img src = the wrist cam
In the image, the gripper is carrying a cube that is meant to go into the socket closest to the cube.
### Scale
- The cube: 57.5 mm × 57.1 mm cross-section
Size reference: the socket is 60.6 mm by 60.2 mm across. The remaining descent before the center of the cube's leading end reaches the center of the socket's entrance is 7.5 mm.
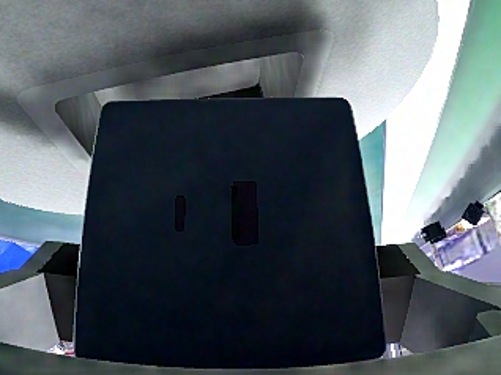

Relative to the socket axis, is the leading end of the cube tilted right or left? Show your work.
Leading end at (227, 149)
50 mm back along its center line: (230, 336)
If it were straight, that would be at (275, 329)
The difference has a component of 44.6 px left
At about 4.17 px/mm, that's 44.6 / 4.17 = 10.7 mm
Its rear end leans asin(10.7 / 50) = 12° that way, so its leading end points right
Answer: Right
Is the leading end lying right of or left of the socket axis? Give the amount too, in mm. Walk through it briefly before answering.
Leading end at (227, 149), socket at (189, 133)
Gap along the axis ≈ 7.5 mm
Pushed straight in, it lands at (221, 126)
Its miss has a component of 32.8 px right
Scale that way ≈ 3.5 px/mm
Offset = 32.8 / 3.5 = 9.4 mm
Answer: Right, 9.4 mm
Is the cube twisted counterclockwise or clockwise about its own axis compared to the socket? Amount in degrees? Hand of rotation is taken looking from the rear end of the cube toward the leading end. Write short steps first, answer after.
Across its leading end, its midline runs from (131, 150) to (323, 147)
Matched to the socket, that would run from (131, 150) to (323, 147)
So it's rolled about 0°
Answer: 0°
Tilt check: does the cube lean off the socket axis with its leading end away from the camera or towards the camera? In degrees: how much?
Away, 4°
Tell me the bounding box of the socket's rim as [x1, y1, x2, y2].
[48, 48, 306, 188]
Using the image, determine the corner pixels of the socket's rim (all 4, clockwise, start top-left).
(48, 101), (306, 48), (279, 152), (115, 188)
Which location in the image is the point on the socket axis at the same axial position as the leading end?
(194, 157)
